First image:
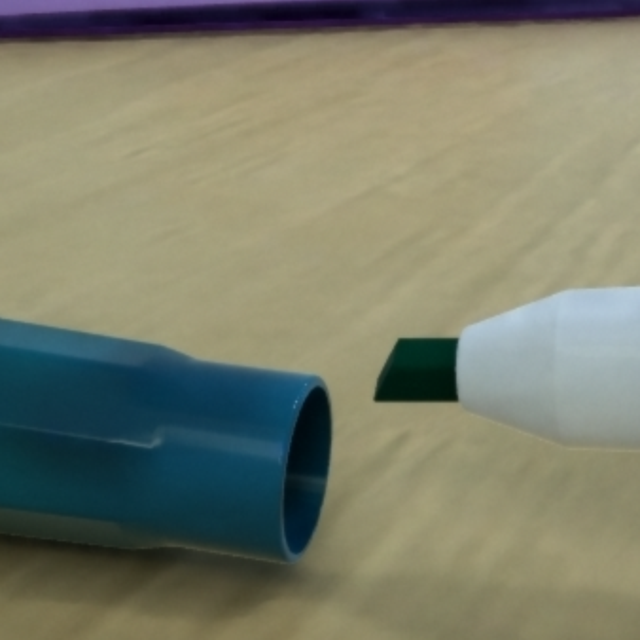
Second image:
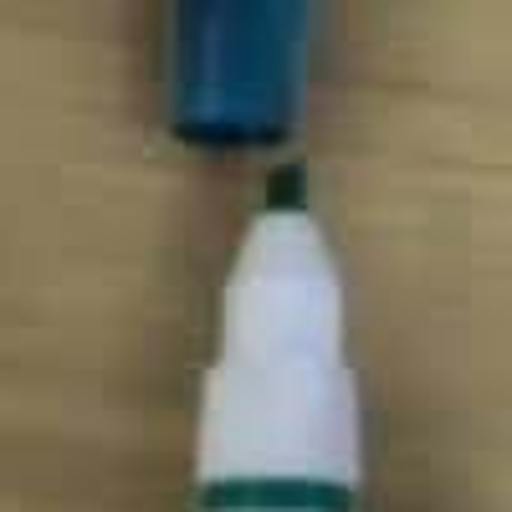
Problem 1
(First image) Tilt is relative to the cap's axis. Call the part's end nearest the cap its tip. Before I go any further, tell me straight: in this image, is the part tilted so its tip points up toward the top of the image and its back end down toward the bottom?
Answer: No
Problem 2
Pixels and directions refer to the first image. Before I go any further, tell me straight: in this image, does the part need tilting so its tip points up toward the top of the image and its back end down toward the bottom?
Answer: Yes
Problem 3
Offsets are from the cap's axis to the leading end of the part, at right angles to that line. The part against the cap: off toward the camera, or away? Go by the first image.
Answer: away
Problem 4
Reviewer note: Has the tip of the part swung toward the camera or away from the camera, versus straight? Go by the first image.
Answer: The tip has swung 2° away from the camera.
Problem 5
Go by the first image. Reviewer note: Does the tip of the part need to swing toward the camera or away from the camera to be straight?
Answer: The tip needs to swing 2° toward the camera.
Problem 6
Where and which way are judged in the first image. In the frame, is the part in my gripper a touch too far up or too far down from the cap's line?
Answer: up
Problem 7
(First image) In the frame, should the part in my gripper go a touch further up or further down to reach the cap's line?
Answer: down
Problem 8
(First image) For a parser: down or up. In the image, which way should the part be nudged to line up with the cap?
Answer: down
